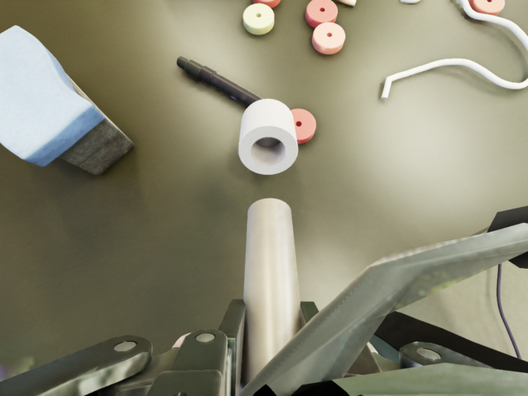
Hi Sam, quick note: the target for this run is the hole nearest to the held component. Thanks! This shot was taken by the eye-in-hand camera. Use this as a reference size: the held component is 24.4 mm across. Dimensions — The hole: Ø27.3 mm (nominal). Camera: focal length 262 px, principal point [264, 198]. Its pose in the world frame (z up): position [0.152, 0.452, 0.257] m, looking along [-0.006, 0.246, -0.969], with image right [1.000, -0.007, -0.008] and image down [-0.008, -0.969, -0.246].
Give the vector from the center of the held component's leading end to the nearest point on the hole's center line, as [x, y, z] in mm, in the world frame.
[0.2, -4.5, -7.7]
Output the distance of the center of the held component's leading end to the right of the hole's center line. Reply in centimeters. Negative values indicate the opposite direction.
-0.01
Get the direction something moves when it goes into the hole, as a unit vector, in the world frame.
[0.00, 0.86, -0.51]
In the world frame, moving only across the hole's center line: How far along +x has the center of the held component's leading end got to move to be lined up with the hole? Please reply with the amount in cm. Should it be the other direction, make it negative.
0.02
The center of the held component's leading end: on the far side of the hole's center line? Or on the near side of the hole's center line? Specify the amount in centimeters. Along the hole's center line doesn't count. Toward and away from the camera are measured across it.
near side, 0.89 cm
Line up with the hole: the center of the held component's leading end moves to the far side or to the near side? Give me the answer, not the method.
far side
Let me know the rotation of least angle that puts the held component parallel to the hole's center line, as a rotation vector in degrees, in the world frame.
[-1, 0, 0]
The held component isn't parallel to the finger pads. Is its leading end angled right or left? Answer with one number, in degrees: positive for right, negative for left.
-1.7
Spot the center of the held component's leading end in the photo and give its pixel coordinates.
[269, 212]
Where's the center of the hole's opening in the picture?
[268, 152]
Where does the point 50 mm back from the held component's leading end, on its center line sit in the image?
[271, 301]
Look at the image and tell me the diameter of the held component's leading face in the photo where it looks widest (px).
43 px
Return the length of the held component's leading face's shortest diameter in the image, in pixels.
28 px
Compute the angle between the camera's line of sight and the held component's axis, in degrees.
49.4°
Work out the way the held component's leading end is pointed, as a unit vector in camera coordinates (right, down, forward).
[0.00, -0.72, 0.69]
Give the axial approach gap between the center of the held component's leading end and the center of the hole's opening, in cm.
7.10 cm
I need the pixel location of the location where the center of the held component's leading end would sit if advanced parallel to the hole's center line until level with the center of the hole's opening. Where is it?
[267, 142]
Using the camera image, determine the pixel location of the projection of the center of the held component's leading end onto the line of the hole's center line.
[269, 223]
